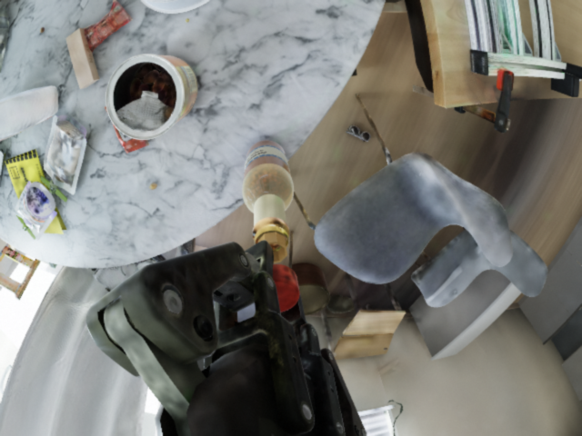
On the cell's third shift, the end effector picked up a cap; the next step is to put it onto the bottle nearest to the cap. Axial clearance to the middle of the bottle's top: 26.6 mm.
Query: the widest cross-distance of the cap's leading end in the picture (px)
43 px
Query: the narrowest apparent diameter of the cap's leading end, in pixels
33 px
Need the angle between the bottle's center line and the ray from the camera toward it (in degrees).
42°
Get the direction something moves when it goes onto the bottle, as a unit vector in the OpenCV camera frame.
[-0.12, -0.56, 0.82]
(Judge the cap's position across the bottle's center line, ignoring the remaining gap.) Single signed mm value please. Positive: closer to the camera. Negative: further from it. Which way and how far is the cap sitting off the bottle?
2.2
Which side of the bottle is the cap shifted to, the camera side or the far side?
The camera side, 2.2 mm.
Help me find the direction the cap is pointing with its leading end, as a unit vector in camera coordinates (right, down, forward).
[-0.11, -0.42, 0.90]
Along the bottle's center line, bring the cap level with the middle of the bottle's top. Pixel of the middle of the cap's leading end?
(272, 250)
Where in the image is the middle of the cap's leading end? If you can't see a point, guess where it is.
(275, 281)
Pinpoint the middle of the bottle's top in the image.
(273, 253)
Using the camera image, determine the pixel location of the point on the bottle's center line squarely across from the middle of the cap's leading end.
(276, 284)
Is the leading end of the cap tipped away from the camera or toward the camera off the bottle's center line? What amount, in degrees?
away, 9°
